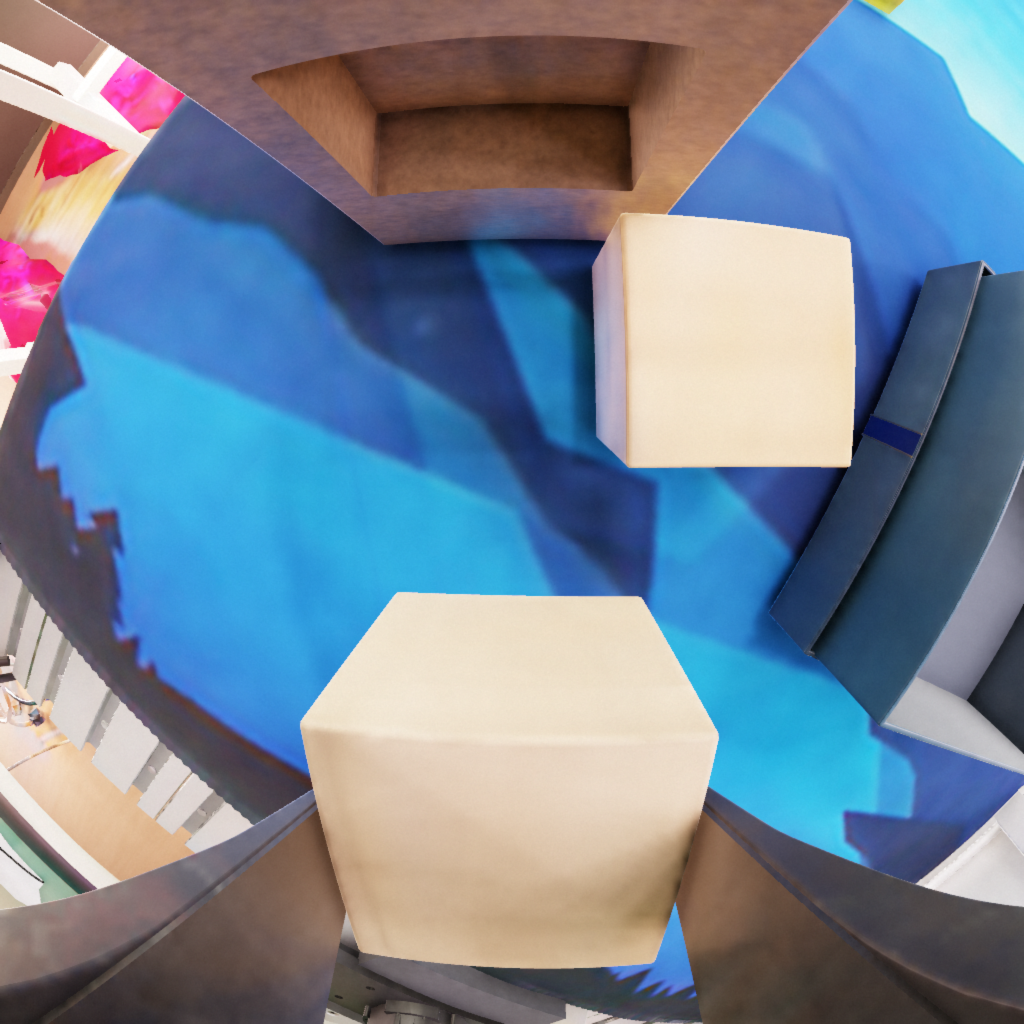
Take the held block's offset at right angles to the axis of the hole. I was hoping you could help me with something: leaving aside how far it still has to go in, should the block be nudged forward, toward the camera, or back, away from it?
back

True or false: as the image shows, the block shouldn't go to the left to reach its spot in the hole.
False

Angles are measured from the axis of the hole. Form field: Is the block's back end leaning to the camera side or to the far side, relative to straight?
The back end leans 4° to the camera side.

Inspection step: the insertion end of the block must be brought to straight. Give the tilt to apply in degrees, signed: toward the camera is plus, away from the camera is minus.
4°
